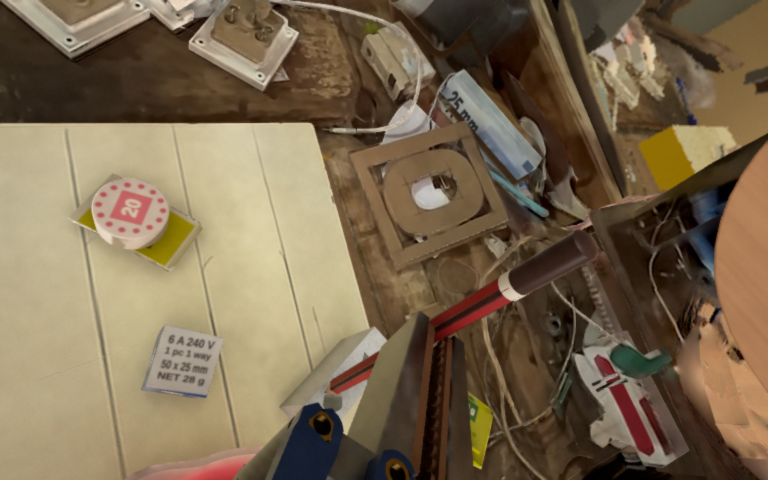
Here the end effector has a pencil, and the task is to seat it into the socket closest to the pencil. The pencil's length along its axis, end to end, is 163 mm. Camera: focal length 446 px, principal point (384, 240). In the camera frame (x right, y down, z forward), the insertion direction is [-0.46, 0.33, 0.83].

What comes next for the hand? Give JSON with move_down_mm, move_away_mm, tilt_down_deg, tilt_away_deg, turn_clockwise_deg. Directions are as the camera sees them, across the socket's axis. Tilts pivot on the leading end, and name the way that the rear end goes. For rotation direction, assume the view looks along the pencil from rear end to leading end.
{"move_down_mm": 4.9, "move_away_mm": 4.2, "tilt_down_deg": 9, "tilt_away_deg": -2, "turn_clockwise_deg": 0}
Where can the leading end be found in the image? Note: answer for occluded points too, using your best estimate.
(325, 392)
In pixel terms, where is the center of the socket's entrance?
(332, 401)
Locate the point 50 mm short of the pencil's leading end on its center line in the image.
(369, 367)
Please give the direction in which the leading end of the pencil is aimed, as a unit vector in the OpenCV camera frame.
[-0.47, 0.47, 0.75]
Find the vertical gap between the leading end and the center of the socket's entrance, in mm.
1 mm
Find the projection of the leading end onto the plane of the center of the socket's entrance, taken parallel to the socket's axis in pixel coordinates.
(324, 392)
